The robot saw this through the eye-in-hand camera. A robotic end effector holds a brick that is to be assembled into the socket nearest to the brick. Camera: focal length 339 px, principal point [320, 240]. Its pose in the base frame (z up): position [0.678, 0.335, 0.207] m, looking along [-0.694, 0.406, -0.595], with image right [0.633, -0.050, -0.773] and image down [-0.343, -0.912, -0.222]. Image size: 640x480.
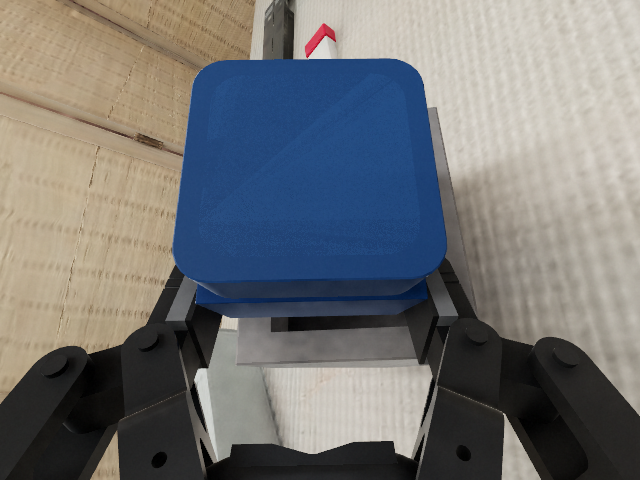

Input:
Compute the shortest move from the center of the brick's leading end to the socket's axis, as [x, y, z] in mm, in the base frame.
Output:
[8.7, -3.5, -8.6]

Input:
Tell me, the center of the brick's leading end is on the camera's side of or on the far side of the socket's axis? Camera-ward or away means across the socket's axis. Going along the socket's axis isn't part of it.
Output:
Far side

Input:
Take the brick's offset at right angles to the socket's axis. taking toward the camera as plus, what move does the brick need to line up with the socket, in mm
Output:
+5.4 mm

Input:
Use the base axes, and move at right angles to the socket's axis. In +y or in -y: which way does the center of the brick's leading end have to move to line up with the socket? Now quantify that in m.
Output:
-y, 0.0035 m

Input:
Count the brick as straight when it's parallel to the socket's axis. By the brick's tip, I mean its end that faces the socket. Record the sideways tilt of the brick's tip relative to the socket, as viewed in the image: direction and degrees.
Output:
Left, 6°

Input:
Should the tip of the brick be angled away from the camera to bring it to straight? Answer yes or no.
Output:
no

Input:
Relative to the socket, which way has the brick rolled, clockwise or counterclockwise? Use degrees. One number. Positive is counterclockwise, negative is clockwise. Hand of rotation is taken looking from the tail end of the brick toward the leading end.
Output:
-1
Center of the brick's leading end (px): [312, 236]
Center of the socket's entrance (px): [345, 252]
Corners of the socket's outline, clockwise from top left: [273, 193], [411, 182], [432, 325], [270, 332]
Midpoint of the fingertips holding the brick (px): [313, 260]
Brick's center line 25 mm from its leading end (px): [311, 212]
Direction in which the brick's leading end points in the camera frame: [0.00, 0.32, 0.95]
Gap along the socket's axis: 0.0126 m
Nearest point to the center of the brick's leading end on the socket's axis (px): [343, 242]
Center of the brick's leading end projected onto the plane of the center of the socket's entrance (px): [316, 247]
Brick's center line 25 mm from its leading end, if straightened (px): [302, 208]
